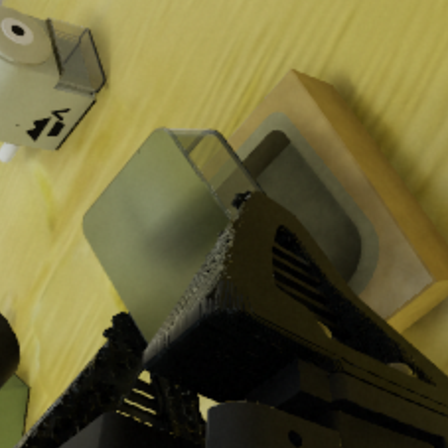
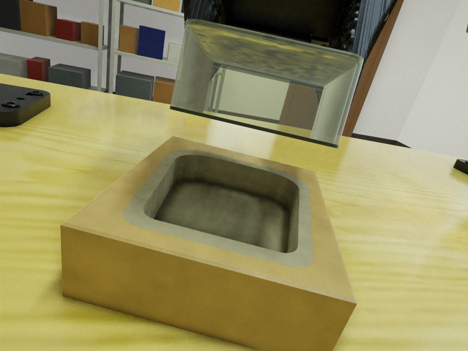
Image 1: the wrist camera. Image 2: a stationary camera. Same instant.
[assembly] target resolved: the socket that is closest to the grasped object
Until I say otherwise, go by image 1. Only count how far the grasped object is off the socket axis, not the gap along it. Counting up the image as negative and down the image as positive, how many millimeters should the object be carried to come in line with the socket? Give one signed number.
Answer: -4 mm

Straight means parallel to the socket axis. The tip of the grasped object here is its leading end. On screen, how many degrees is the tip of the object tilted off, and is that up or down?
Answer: 10.0°, up

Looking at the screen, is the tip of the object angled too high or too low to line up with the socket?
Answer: Too high

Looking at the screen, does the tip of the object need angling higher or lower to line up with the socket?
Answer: Lower

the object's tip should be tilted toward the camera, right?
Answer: yes
